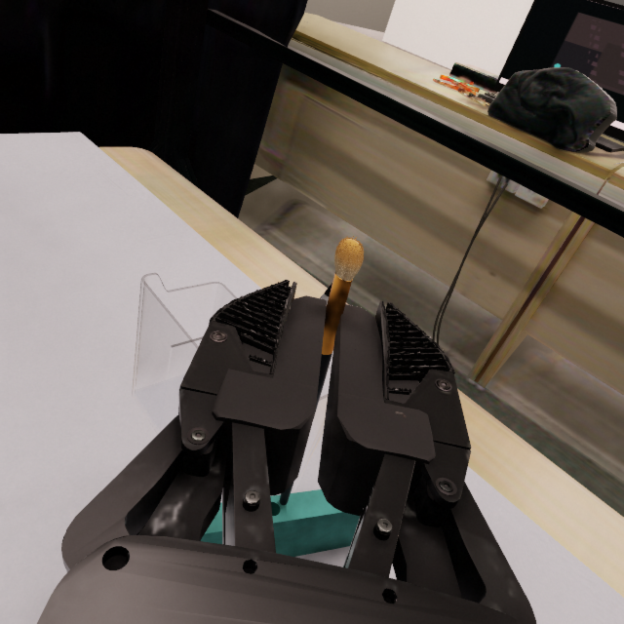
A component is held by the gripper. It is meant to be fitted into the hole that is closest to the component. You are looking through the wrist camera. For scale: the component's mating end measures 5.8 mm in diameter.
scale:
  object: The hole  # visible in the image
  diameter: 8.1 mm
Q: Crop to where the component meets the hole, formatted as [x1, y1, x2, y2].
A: [240, 450, 340, 550]
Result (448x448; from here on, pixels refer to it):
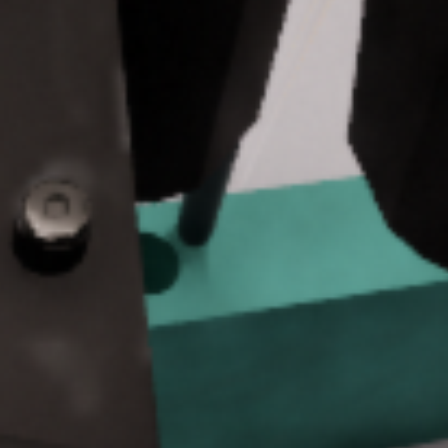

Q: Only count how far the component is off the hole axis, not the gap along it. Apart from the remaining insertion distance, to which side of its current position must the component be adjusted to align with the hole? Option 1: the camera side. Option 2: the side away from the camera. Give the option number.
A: 1

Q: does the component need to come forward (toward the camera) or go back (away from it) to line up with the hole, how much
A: forward, 6 mm

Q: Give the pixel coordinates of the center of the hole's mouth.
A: (147, 263)

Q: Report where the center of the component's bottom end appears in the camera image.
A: (192, 238)

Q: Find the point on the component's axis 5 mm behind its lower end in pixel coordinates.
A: (198, 214)

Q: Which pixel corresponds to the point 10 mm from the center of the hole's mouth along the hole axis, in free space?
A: (167, 214)

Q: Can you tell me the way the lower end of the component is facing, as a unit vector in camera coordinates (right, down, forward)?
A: [-0.19, 0.80, 0.56]

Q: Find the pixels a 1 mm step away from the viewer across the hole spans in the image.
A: 7.5

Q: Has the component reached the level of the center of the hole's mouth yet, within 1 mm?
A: Yes

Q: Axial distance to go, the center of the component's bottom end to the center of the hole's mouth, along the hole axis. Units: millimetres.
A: 0 mm

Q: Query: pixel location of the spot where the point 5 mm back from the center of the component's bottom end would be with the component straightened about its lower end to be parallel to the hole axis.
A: (202, 214)

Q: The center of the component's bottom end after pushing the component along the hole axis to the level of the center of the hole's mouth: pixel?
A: (191, 239)
